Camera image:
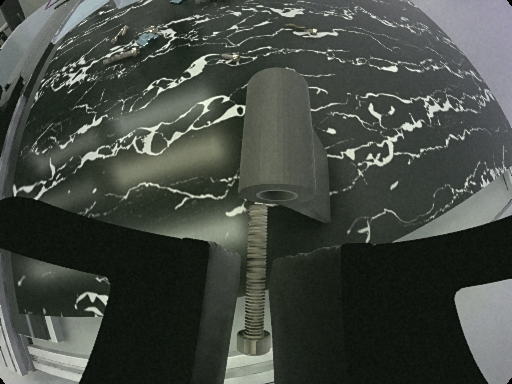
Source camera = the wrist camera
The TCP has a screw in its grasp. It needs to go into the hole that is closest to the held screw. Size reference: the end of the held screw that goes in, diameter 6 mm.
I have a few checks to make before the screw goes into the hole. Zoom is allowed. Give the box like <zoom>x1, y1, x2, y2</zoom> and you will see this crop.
<zoom>190, 160, 330, 300</zoom>
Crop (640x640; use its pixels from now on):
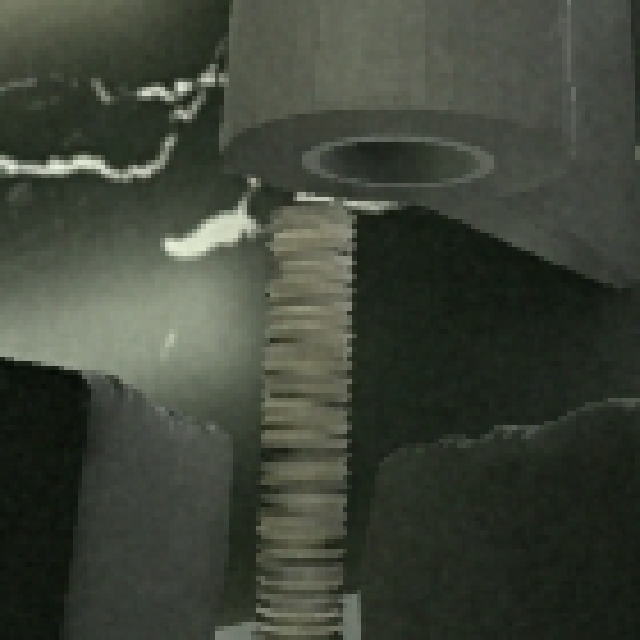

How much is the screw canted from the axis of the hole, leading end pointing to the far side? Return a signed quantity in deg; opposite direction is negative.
+2

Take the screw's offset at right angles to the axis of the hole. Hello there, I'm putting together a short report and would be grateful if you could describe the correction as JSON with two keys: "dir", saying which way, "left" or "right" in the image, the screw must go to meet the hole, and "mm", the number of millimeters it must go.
{"dir": "right", "mm": 5.9}

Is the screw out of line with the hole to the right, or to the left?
left

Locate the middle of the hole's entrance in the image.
(397, 164)

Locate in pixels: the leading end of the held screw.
(311, 208)

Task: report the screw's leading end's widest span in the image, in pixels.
86 px

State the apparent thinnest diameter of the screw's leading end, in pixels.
22 px

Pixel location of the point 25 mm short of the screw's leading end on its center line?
(300, 578)

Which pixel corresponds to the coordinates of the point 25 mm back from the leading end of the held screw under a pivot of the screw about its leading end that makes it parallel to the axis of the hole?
(293, 576)

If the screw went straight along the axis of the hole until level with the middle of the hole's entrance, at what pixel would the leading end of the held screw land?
(314, 151)

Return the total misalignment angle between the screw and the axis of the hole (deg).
2°
